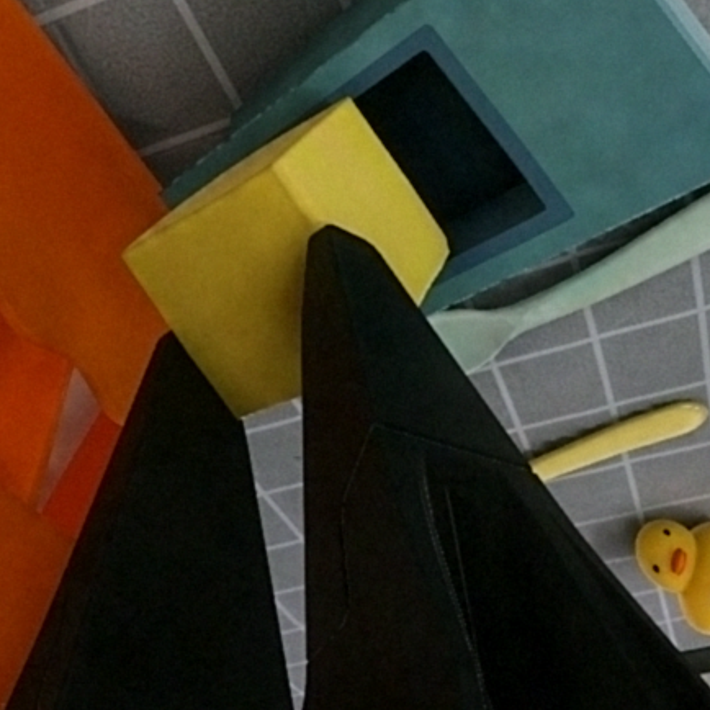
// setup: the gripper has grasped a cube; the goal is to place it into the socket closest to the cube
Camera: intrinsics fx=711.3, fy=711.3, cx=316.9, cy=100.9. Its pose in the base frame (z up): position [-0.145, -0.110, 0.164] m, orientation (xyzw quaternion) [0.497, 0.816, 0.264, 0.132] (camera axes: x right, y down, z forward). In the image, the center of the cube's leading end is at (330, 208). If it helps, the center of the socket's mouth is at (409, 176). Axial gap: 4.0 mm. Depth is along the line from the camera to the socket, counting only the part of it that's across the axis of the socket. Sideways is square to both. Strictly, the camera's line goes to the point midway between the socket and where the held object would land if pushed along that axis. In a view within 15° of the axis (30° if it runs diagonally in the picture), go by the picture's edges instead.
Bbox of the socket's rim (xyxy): [286, 46, 548, 288]
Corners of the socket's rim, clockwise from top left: (286, 147), (425, 46), (548, 209), (394, 288)
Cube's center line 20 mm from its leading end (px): (289, 260)
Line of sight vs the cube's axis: 35°
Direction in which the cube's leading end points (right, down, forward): [0.37, -0.32, 0.87]
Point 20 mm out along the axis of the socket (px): (375, 225)
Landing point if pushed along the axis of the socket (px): (338, 199)
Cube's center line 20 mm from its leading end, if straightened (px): (287, 260)

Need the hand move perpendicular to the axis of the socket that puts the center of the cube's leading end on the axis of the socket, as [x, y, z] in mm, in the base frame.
[-13.9, 7.3, 4.1]

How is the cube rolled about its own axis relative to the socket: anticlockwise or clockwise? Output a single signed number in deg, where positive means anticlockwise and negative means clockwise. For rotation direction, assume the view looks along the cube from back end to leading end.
-4

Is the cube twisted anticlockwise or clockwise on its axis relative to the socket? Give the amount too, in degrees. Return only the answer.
4° clockwise

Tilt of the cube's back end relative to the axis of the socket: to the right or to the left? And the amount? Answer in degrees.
1° right

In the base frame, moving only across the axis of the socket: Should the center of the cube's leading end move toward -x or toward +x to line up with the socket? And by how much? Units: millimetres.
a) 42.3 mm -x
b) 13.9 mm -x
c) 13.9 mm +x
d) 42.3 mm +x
b

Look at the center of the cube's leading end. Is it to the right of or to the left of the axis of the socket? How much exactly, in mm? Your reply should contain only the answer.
8.2 mm left

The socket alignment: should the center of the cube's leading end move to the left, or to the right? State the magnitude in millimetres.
8.2 mm right

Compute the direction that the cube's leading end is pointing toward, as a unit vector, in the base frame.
[0.01, 0.47, -0.88]

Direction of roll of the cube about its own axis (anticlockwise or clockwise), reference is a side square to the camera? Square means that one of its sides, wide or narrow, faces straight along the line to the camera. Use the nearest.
Clockwise

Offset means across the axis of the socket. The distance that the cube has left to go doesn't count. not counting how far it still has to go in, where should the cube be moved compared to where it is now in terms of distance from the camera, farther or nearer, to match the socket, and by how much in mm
nearer, 14.0 mm

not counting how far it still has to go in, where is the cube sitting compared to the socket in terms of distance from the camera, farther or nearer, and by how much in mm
farther, 14.0 mm

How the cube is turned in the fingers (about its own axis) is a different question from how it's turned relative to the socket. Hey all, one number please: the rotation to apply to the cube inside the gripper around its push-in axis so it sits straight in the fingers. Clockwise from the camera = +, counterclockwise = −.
-6°

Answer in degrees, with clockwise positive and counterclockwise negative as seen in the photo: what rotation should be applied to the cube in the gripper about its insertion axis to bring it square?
-6°

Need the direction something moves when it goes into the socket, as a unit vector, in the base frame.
[0.00, 0.49, -0.87]
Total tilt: 1°
